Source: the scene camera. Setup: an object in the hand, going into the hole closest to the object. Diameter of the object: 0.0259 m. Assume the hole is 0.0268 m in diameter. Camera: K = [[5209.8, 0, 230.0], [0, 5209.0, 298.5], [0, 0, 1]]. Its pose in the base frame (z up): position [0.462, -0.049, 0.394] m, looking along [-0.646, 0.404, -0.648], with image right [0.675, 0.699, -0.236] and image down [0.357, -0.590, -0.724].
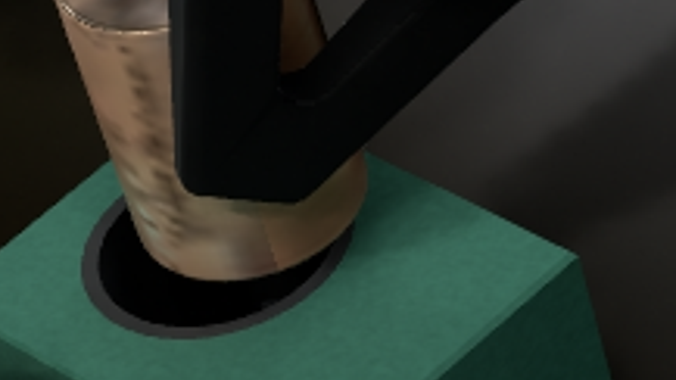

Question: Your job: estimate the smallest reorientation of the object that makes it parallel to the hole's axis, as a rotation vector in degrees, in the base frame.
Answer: [0, 1, 0]
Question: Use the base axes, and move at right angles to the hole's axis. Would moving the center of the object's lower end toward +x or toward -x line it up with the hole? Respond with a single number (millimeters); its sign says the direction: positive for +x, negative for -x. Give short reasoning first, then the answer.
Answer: Move to the right ≈ -5.1 mm, along [0.54, 0.84, 0.00]
Move further from the camera ≈ -1.5 mm, along [-0.84, 0.54, 0.00]
x: -5.1 × 0.54 + -1.5 × -0.84 = -1.5 mm
So: -1.5
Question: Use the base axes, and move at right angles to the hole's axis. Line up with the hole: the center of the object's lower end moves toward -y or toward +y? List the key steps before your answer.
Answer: Move to the right ≈ -5.1 mm, along [0.54, 0.84, 0.00]
Move further from the camera ≈ -1.5 mm, along [-0.84, 0.54, 0.00]
y: -5.1 × 0.84 + -1.5 × 0.54 = -5.1 mm
So: -y
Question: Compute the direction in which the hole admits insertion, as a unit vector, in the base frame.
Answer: [0.00, 0.00, -1.00]
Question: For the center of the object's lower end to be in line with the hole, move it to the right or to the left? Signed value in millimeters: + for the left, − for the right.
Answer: 5.1
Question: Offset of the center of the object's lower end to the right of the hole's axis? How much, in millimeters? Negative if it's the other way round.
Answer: 5.1
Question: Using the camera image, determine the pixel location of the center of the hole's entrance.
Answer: (217, 241)
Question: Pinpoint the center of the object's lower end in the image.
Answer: (253, 202)
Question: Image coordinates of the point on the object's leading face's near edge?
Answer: (277, 275)
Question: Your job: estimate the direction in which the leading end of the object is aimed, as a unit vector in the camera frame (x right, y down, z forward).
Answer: [0.25, 0.72, 0.64]
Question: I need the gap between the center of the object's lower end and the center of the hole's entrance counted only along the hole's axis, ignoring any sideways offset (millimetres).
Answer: 2.4 mm
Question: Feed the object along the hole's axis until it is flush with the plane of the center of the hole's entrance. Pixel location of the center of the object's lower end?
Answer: (259, 219)
